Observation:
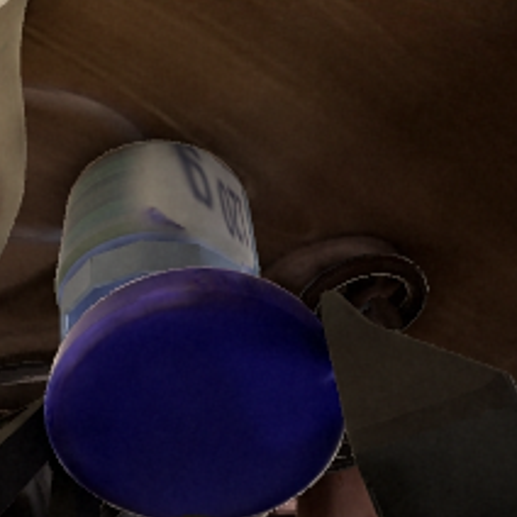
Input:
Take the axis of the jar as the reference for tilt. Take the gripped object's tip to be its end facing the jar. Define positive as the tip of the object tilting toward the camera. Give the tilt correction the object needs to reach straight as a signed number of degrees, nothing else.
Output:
19

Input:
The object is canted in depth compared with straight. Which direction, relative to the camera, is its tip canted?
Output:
Away from the camera

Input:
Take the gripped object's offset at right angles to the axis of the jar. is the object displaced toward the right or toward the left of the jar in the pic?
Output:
toward the right

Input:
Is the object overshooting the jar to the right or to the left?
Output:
right

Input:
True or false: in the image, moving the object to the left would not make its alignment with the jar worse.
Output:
True

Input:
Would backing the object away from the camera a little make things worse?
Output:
No

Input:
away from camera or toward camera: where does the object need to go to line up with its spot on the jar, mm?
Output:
away from camera, 28.9 mm

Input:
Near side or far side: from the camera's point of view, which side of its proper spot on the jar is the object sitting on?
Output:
Near side

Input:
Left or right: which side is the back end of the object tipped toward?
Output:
Left
